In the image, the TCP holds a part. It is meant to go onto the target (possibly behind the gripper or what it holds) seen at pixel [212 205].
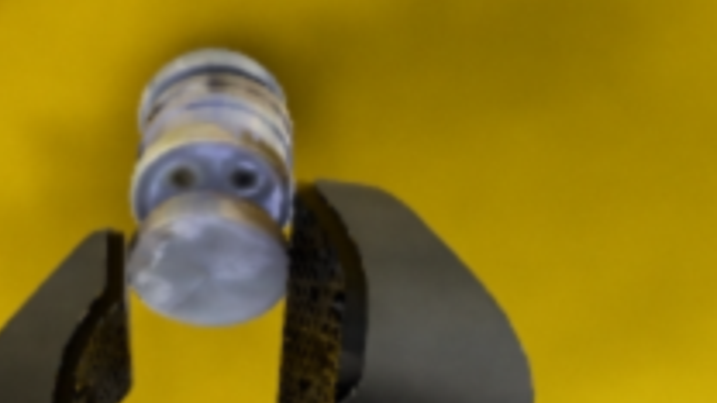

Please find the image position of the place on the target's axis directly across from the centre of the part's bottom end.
[212, 217]

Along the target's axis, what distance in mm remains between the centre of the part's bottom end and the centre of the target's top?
3 mm

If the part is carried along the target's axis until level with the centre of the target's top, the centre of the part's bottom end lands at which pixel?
[211, 233]

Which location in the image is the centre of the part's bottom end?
[210, 245]

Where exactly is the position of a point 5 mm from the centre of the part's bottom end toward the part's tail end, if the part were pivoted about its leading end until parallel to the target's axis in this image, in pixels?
[210, 267]

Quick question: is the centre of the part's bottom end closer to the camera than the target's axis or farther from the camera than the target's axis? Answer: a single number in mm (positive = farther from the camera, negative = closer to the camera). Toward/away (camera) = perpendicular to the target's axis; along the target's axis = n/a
6

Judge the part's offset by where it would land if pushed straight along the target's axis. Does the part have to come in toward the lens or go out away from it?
in

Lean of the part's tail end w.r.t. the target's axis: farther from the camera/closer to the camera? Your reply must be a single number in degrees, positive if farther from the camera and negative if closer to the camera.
2

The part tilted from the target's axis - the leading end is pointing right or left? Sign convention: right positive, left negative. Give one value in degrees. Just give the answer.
1

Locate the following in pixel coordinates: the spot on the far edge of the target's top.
[210, 265]

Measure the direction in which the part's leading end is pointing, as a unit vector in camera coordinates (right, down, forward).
[0.05, -0.69, 0.72]

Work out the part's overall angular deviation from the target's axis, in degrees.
2°
